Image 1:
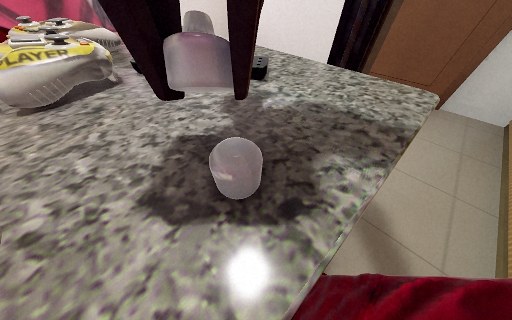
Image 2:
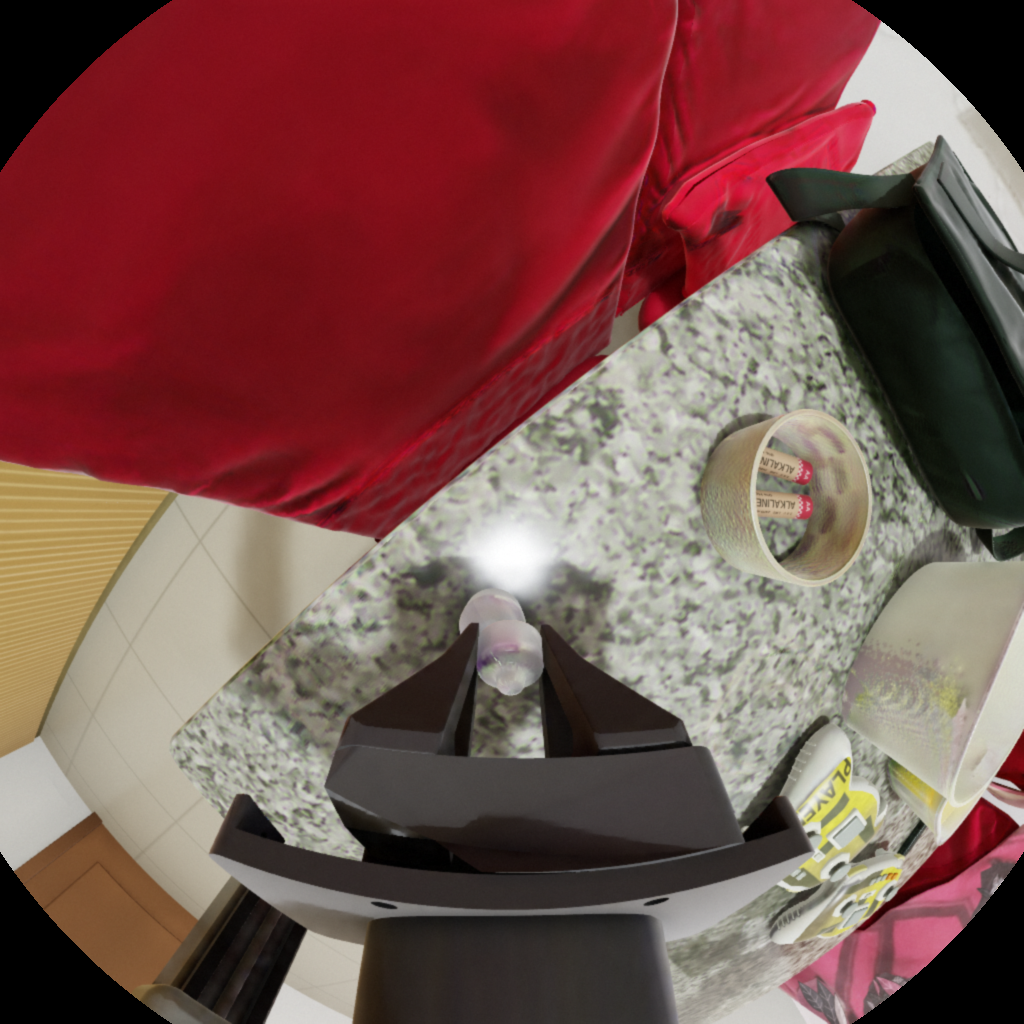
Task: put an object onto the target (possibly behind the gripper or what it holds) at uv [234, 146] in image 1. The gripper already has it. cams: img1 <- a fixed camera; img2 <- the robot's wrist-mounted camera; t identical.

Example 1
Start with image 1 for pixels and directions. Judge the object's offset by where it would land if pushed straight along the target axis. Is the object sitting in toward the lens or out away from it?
in

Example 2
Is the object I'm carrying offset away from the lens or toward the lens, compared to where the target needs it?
It's offset toward the lens.

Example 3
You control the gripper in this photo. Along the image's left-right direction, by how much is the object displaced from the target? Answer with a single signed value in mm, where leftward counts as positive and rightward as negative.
+8 mm

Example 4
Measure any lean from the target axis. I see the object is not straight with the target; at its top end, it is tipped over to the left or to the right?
It is tipped to the right.

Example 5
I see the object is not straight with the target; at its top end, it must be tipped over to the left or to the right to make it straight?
It must be tipped to the left.

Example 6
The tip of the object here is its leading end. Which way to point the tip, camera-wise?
Away from the camera.

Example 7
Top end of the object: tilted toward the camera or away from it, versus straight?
Away
